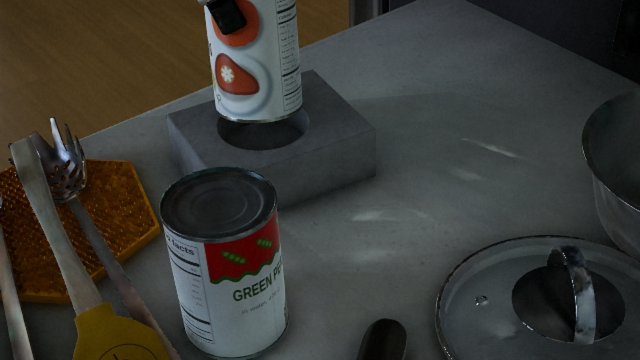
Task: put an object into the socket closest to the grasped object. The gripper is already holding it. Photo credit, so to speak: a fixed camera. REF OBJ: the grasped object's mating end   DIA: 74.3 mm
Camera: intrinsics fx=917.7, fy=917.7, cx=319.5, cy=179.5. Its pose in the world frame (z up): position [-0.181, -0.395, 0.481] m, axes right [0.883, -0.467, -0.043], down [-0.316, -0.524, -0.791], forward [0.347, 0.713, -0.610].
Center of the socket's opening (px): [262, 123]
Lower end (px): [259, 107]
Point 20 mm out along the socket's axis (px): [260, 103]
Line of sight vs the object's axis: 68°
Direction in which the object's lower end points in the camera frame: [0.05, 0.89, 0.45]
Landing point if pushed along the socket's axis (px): [260, 117]
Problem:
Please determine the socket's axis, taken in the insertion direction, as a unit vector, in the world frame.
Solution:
[0.00, 0.00, -1.00]
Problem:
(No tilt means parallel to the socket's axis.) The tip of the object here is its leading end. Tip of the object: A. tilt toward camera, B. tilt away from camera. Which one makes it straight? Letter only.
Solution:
B
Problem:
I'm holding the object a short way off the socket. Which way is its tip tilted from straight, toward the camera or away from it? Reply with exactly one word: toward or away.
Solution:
toward
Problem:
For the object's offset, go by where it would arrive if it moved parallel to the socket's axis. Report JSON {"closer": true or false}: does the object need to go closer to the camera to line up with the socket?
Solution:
{"closer": true}
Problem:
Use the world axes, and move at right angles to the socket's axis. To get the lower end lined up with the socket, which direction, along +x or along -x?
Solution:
-x
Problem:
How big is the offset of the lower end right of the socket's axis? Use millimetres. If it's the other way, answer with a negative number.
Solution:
-2
